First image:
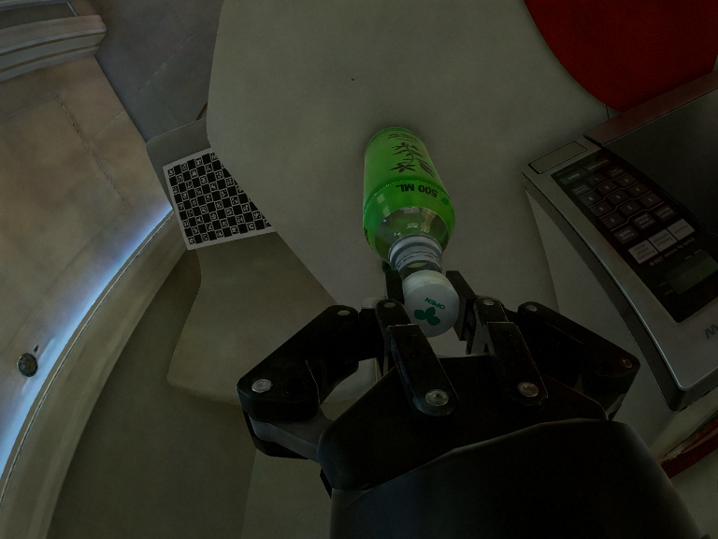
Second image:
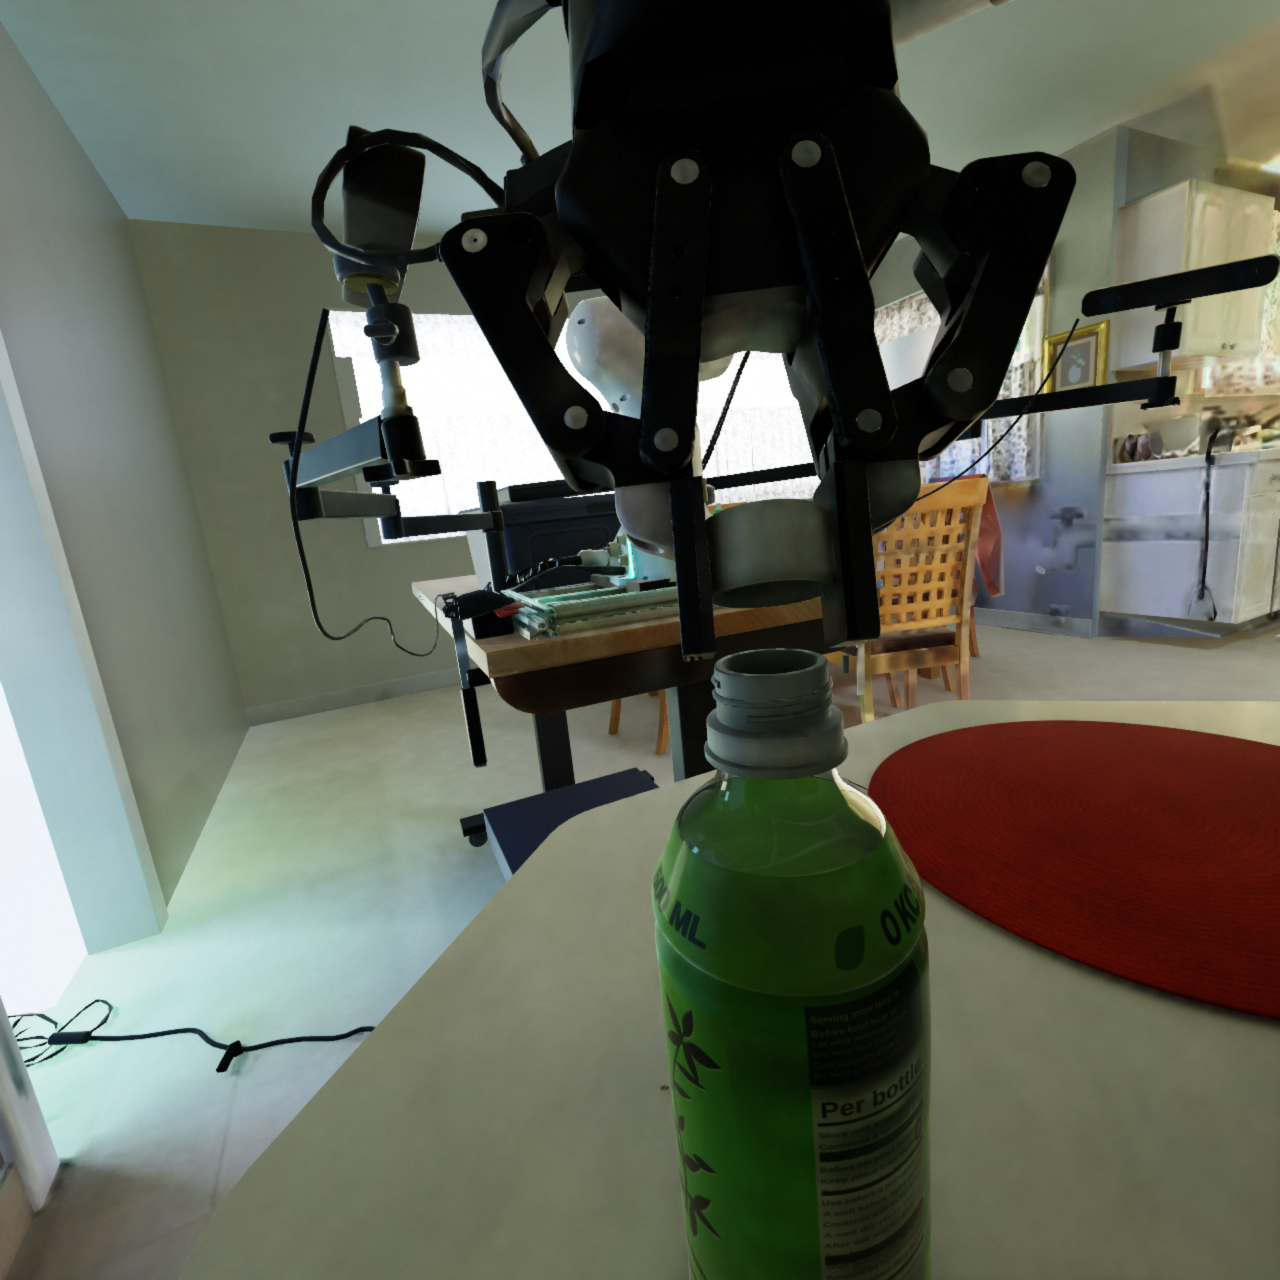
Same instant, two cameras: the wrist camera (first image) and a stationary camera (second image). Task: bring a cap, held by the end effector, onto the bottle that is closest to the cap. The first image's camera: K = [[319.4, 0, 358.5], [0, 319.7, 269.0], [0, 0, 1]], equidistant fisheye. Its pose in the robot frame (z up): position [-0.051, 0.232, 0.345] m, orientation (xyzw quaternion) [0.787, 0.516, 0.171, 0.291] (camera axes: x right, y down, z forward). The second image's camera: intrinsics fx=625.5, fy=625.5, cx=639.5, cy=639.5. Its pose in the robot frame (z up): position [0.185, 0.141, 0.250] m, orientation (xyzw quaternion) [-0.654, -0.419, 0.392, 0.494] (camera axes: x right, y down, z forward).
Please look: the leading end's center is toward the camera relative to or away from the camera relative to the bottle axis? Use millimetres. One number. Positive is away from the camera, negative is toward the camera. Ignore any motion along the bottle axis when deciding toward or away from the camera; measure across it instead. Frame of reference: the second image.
0.4

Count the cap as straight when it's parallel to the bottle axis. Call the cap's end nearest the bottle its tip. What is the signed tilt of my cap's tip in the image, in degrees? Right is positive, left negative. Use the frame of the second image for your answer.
2°

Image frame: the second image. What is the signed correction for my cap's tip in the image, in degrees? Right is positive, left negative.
-2°

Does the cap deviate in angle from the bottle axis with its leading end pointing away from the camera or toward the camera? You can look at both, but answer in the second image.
toward

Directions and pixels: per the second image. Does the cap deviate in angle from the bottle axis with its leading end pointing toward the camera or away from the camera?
toward
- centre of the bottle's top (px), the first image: x=419, y=277
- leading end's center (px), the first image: x=424, y=296
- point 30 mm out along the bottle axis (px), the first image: x=426, y=318
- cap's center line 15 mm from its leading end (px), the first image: x=429, y=309
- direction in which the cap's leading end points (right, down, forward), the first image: [0.03, -0.31, 0.95]
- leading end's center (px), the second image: x=770, y=595
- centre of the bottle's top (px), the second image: x=769, y=661
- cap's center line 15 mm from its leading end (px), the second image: x=763, y=530
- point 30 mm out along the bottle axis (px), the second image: x=761, y=527
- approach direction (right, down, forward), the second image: [0.10, 0.97, 0.21]
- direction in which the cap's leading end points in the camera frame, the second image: [0.07, 0.99, -0.16]
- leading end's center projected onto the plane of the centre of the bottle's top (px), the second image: x=773, y=660
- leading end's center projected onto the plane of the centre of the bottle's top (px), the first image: x=421, y=277
